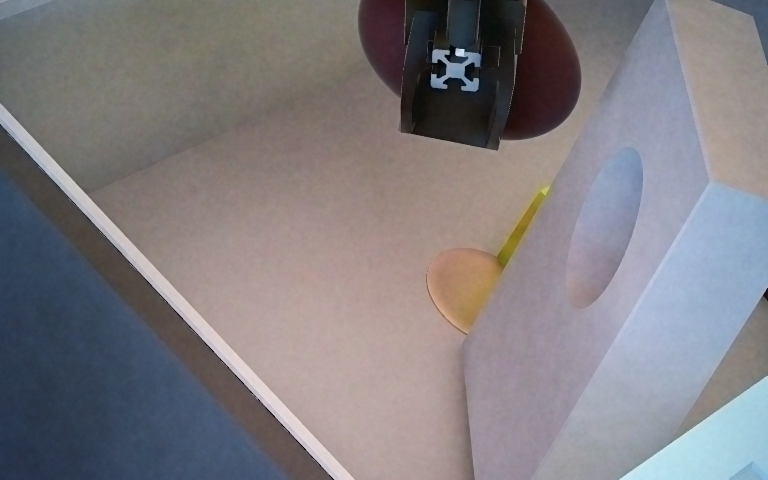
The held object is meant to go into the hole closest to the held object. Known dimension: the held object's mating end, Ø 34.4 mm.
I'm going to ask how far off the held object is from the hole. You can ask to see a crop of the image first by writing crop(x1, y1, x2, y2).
crop(318, 0, 768, 450)
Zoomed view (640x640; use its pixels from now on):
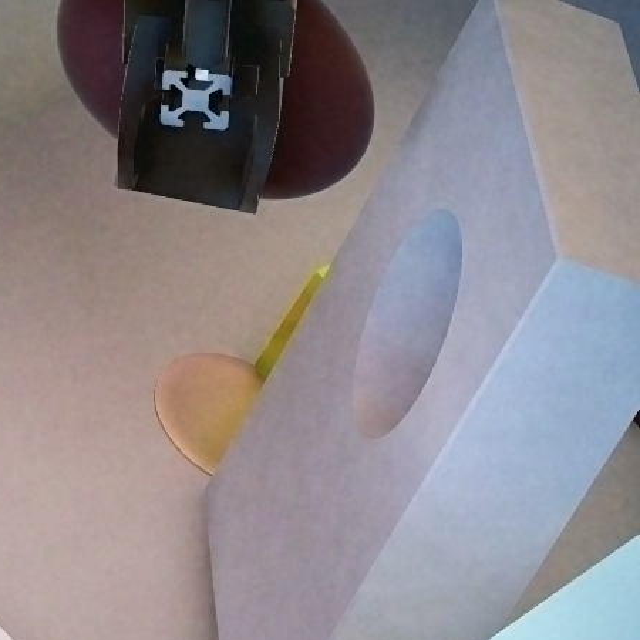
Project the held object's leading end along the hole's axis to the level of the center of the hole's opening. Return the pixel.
[425, 179]
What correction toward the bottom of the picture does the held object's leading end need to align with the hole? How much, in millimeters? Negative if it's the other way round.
23.8
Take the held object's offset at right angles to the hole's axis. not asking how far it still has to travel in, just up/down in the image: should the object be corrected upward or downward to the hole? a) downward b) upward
a
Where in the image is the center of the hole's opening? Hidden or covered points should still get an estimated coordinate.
[406, 323]
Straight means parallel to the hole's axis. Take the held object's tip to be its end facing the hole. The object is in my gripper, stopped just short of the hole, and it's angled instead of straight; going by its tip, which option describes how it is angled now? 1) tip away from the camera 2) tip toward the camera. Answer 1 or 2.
1
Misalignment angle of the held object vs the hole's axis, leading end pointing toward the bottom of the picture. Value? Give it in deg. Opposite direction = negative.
12
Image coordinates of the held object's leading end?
[355, 154]
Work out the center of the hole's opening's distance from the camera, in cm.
60.8 cm
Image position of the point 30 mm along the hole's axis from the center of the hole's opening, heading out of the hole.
[240, 267]
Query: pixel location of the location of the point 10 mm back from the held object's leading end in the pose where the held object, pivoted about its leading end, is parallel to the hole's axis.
[301, 135]
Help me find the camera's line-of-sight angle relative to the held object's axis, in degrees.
64
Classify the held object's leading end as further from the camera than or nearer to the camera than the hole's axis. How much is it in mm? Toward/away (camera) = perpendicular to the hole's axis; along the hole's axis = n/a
15.0 mm further
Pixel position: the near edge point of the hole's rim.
[444, 339]
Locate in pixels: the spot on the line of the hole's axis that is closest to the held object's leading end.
[334, 299]
